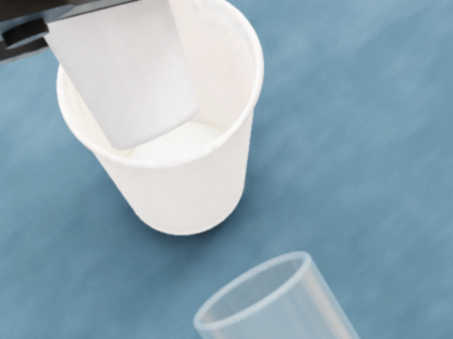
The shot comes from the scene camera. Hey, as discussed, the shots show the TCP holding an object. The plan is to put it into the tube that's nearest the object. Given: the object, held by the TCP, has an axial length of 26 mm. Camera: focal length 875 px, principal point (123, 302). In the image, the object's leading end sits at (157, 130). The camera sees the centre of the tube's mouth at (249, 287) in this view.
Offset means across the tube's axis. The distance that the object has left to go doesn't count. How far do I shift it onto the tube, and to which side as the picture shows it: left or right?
0.9 mm to the left
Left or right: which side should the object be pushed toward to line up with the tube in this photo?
left
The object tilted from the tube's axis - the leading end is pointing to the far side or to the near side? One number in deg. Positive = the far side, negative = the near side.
+6
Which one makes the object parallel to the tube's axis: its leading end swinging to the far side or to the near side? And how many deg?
near side, 6 degrees
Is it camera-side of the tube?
No.
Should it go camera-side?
Yes.
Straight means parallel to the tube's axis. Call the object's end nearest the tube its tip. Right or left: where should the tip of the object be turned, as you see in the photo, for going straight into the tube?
right
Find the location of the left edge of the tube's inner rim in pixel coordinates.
(198, 318)
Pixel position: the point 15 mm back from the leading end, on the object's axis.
(117, 40)
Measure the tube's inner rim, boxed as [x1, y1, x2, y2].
[198, 253, 301, 321]
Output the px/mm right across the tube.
6.4
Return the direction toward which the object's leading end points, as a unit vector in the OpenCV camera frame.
[0.42, 0.85, 0.30]
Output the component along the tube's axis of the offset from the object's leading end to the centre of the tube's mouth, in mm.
28.0 mm
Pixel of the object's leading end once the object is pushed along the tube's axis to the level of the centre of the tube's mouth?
(249, 277)
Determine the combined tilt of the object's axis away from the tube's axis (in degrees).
10 degrees
